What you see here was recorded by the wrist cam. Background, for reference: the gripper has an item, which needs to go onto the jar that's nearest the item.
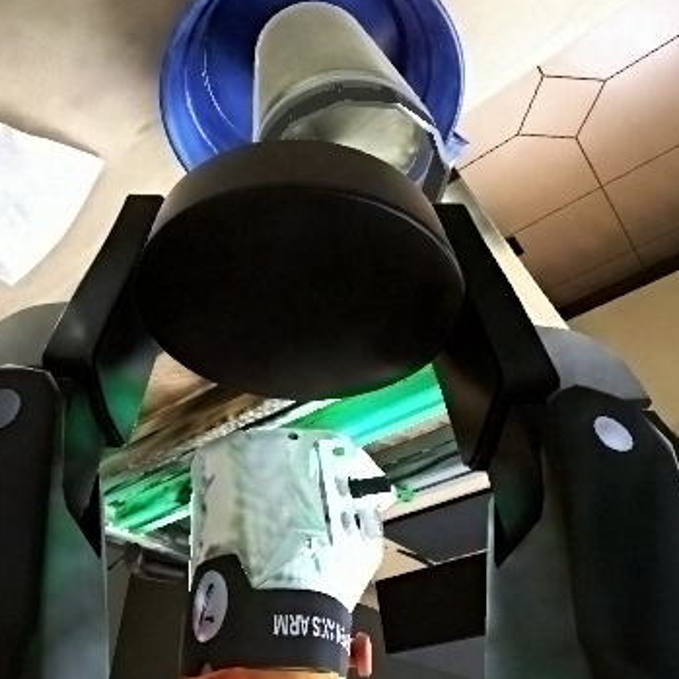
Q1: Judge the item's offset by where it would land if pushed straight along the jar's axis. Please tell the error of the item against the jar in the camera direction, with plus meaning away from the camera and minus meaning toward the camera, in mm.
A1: -6 mm

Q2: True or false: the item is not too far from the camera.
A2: True

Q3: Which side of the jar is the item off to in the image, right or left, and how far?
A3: Left, 14 mm

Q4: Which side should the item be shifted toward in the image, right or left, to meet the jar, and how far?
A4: Right, 14 mm

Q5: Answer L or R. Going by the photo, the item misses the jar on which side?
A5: L

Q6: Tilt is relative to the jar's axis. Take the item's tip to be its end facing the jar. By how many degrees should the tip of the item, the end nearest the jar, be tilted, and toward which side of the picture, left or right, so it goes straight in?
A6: 3° to the left

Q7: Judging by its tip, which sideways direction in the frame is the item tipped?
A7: Right

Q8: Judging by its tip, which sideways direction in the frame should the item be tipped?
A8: Left
